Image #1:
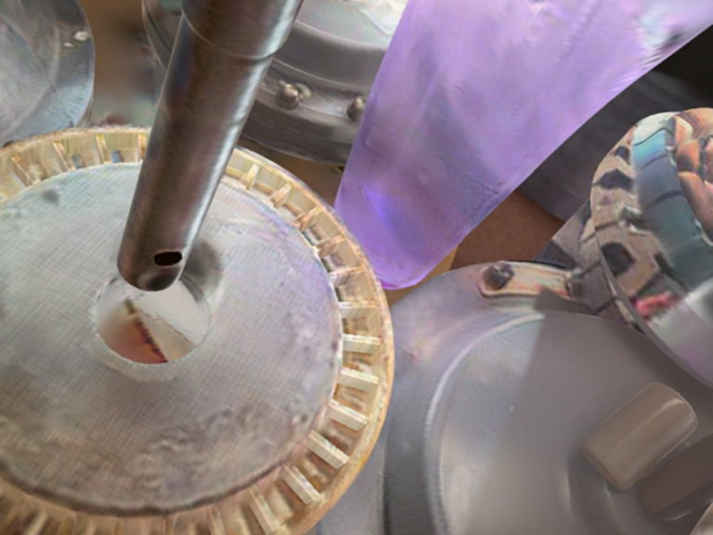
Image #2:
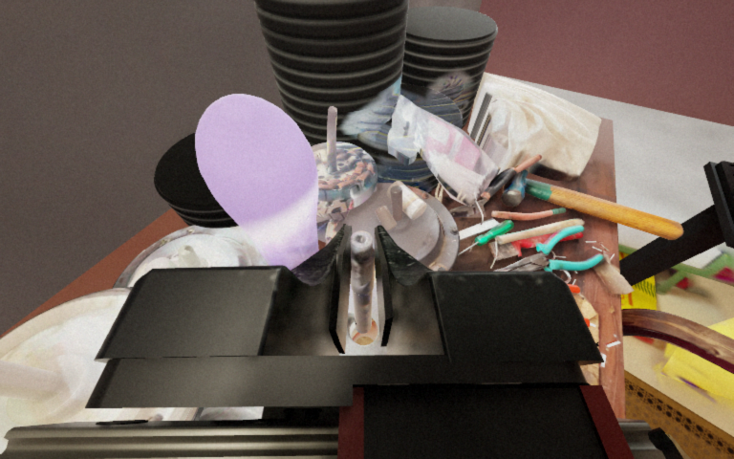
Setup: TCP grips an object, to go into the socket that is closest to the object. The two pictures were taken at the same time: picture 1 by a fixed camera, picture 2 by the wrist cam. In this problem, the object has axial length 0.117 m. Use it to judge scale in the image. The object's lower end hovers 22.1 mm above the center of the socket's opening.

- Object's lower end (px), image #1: [149, 264]
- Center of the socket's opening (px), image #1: [153, 313]
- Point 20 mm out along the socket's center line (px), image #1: [158, 270]
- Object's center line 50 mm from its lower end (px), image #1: [203, 108]
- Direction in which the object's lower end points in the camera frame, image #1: [-0.41, 0.51, 0.76]
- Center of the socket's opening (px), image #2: [363, 329]
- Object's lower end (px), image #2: [363, 325]
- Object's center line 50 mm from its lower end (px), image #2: [362, 298]
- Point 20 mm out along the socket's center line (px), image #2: [363, 324]
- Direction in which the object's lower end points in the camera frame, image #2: [0.00, 0.68, 0.74]
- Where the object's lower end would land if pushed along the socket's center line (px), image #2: [363, 332]
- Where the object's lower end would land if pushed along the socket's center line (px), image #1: [145, 312]
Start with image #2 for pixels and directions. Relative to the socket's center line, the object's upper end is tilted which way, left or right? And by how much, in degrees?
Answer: 0°
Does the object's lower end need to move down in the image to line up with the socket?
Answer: No
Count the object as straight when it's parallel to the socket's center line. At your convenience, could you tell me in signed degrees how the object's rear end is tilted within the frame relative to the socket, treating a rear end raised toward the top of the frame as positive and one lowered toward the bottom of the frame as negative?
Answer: +7°
